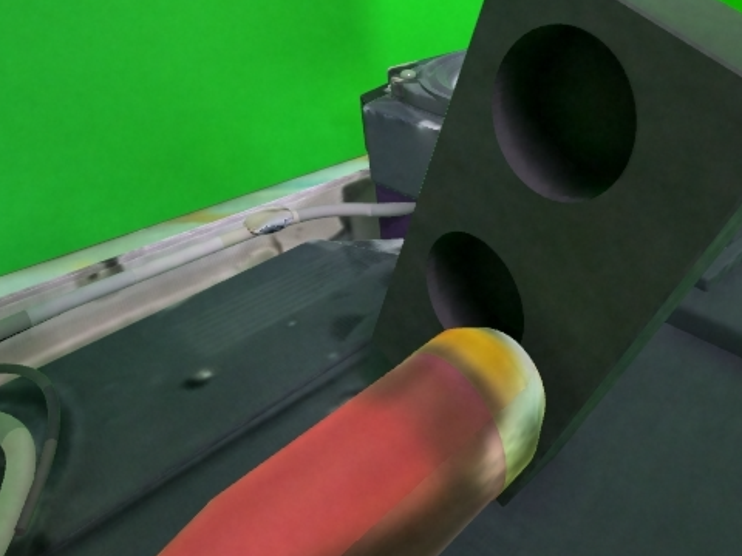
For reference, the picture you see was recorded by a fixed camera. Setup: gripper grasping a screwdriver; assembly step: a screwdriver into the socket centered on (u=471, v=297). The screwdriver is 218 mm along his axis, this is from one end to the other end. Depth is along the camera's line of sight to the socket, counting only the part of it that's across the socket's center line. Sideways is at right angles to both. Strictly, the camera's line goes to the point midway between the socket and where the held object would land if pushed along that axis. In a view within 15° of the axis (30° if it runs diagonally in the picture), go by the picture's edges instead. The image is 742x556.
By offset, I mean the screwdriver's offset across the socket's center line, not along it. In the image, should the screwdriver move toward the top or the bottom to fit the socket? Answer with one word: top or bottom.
top
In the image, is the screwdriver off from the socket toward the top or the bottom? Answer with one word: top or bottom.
bottom
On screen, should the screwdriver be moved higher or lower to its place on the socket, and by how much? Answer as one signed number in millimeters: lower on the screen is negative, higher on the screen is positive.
+17.0 mm
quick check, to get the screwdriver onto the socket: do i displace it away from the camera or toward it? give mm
away from the camera, 7.9 mm
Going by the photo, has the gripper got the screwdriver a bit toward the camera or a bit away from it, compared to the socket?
A bit toward the camera, 7.9 mm.
